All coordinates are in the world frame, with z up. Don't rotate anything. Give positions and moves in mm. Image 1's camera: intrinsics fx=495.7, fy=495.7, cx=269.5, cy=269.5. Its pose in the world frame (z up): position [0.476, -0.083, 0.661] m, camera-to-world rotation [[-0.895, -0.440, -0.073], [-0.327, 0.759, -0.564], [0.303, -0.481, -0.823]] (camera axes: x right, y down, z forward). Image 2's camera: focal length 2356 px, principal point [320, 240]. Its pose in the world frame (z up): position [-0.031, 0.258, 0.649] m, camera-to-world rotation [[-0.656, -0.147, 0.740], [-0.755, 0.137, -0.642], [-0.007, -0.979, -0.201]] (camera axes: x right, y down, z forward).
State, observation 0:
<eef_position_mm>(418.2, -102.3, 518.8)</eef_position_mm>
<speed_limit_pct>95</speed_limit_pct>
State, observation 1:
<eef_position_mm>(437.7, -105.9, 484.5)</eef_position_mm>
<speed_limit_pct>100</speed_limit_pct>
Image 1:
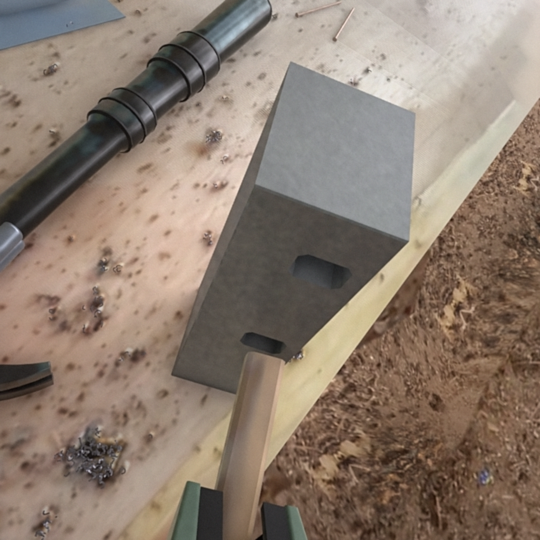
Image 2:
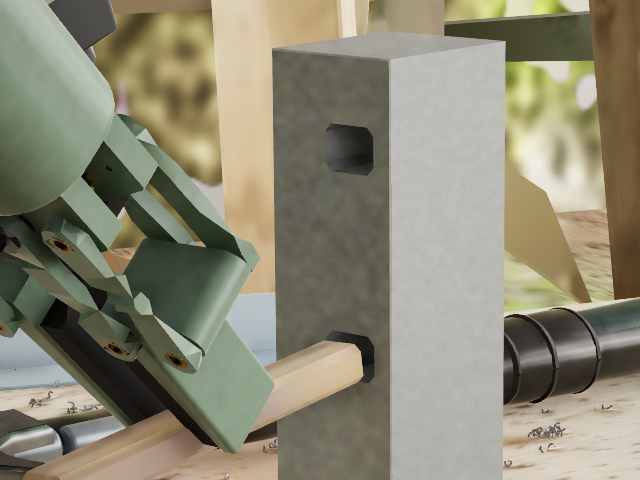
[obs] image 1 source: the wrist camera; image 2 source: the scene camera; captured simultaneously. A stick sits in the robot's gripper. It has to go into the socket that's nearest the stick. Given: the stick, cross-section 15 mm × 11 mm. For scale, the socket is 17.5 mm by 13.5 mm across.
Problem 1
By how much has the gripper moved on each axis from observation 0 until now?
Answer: (19.5, -3.6, -34.3)
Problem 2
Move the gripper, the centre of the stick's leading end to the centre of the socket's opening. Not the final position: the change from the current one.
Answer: (2.9, -6.1, -0.4)
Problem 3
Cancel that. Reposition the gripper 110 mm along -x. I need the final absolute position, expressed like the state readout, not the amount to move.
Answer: (327.7, -105.9, 484.5)
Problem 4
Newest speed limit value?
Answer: 100%
